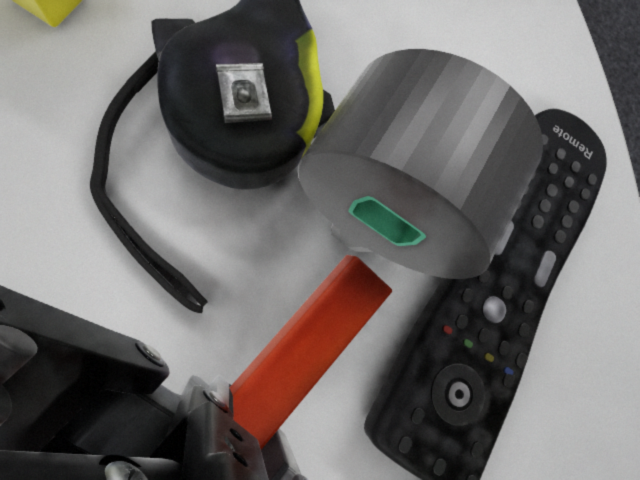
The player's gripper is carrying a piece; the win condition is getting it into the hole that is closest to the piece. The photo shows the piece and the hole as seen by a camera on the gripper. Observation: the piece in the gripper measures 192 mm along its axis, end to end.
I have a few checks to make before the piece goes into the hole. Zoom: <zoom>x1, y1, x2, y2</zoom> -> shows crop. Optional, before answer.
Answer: <zoom>130, 100, 510, 480</zoom>
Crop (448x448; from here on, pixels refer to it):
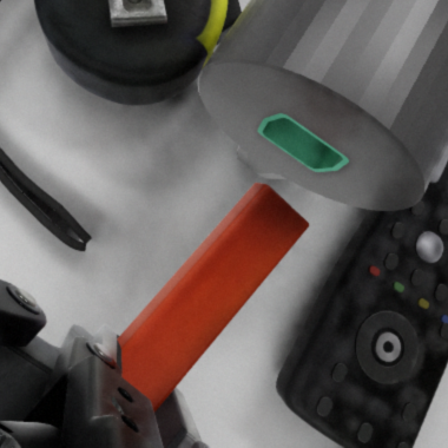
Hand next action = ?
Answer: Swing the piece's rear end 10° right, pivoting on its leading end. Shift the piece 3.7 mm left and 4.2 mm toward the camera. Then slide it straight in.
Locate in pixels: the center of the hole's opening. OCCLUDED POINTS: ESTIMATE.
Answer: (300, 145)
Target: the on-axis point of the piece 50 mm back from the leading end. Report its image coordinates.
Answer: (165, 338)
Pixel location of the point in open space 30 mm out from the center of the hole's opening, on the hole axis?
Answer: (250, 230)
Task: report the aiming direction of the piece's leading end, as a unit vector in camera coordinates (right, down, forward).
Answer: [0.66, -0.73, 0.20]
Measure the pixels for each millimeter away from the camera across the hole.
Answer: 1.2
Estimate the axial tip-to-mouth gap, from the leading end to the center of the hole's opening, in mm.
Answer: 18.0 mm
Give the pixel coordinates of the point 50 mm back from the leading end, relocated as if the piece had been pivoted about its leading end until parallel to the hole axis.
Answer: (189, 359)
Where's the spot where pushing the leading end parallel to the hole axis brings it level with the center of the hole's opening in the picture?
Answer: (308, 155)
